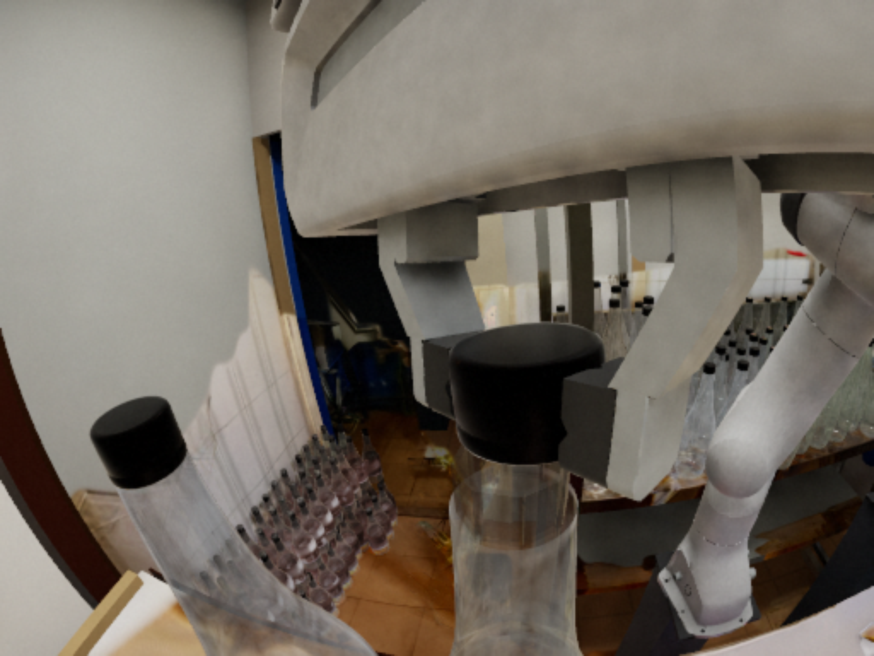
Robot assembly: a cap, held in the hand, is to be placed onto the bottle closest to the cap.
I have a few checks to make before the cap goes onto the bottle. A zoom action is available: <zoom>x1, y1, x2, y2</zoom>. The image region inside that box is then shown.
<zoom>390, 300, 640, 550</zoom>
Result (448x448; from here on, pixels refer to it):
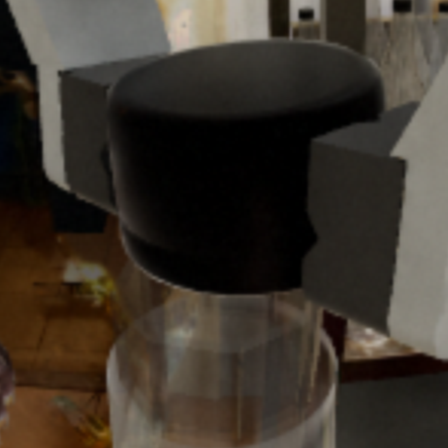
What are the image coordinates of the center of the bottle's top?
(219, 280)
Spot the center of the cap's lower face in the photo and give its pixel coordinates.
(253, 221)
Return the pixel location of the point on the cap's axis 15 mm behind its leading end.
(244, 96)
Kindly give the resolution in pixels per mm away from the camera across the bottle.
5.4
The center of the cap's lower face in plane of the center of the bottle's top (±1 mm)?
No
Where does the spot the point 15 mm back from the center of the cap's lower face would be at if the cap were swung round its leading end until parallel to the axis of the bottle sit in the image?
(251, 98)
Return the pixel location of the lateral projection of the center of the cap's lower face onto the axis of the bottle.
(218, 247)
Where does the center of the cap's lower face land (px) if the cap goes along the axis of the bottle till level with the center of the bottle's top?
(253, 254)
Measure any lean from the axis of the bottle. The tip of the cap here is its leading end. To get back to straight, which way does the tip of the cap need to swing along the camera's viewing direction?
Away from the camera
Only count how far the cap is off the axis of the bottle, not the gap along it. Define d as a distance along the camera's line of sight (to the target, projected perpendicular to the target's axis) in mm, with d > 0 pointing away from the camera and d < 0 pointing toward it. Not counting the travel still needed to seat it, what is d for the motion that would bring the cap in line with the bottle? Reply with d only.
-4.9
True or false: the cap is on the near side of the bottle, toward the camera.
False
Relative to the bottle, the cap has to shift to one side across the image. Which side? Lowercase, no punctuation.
left
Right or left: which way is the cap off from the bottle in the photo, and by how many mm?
Right, 3.8 mm
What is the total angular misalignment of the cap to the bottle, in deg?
5°
